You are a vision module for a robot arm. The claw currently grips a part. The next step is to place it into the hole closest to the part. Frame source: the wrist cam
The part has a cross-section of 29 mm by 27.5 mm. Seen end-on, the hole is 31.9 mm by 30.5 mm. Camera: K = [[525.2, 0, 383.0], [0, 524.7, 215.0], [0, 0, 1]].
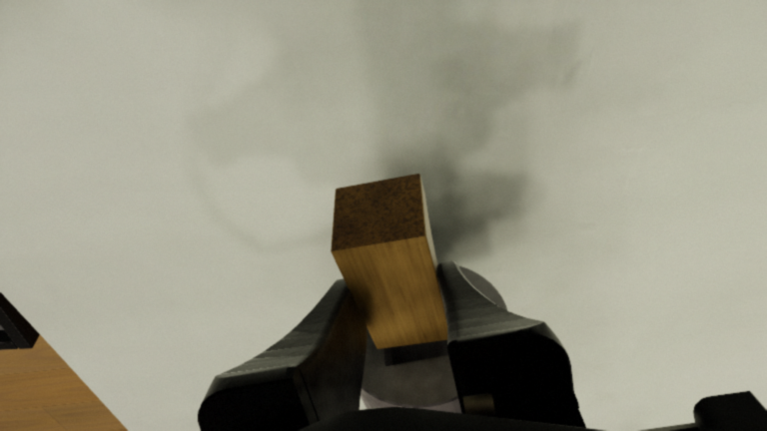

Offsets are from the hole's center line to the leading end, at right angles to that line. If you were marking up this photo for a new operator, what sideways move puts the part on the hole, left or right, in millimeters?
Right, 2 mm
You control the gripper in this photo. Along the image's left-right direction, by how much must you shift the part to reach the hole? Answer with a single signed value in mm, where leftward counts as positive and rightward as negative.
-2 mm
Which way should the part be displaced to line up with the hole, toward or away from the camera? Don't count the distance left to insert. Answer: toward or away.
toward
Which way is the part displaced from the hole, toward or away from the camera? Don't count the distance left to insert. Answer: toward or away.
away
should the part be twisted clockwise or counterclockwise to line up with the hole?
counterclockwise
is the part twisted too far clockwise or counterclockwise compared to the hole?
clockwise
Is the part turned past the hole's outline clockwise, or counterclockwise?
clockwise
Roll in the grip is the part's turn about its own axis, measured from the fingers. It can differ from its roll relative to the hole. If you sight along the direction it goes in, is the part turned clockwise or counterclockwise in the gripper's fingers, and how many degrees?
Clockwise, 2 degrees
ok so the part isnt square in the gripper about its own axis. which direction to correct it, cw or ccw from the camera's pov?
ccw
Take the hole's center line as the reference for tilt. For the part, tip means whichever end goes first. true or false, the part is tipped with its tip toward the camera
false
